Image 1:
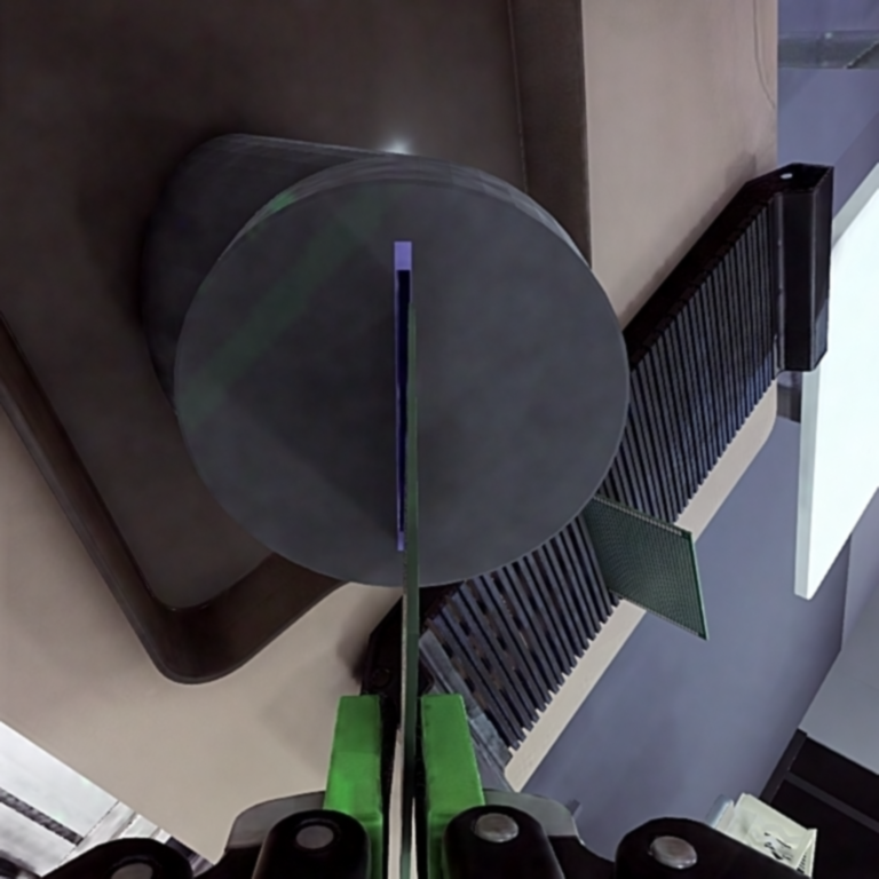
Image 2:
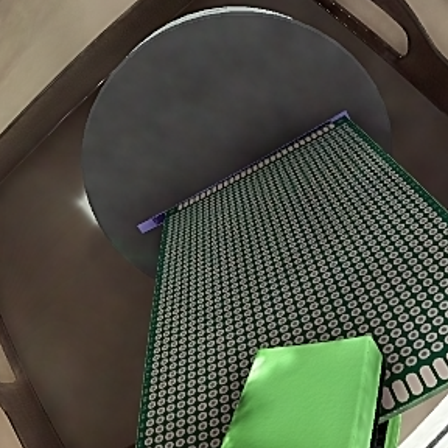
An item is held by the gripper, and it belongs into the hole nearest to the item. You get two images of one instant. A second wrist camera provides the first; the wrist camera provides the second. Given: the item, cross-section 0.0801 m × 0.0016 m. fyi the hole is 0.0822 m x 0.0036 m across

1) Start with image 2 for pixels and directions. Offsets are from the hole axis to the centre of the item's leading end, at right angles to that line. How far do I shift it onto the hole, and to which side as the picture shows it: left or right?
6 mm to the left
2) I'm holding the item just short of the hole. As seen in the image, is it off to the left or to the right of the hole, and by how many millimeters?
To the right, 6 mm
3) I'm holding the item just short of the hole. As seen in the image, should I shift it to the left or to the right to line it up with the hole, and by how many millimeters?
To the left, 6 mm
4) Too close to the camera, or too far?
Too close.
